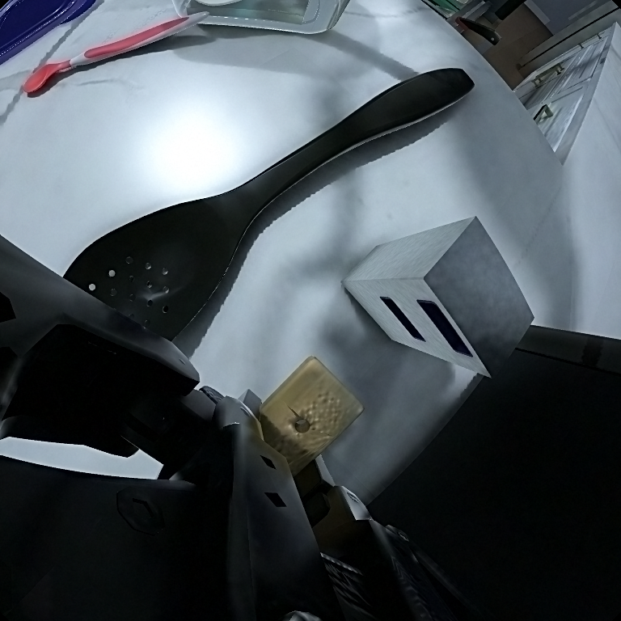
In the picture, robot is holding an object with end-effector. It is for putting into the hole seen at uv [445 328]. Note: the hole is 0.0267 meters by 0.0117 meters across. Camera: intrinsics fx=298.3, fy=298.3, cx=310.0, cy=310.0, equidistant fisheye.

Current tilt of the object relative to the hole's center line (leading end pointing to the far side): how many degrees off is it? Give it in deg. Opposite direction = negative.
+1

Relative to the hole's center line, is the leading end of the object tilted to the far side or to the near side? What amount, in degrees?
1° to the far side

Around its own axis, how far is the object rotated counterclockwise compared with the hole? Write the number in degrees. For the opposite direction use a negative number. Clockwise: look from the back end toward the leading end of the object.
+9

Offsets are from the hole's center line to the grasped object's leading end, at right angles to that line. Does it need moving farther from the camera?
Yes.

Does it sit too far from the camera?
No.

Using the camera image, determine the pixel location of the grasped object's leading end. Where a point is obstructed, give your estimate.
x=339, y=380

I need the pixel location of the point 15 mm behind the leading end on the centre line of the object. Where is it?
x=307, y=411

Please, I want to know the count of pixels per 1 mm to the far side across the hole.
0.9
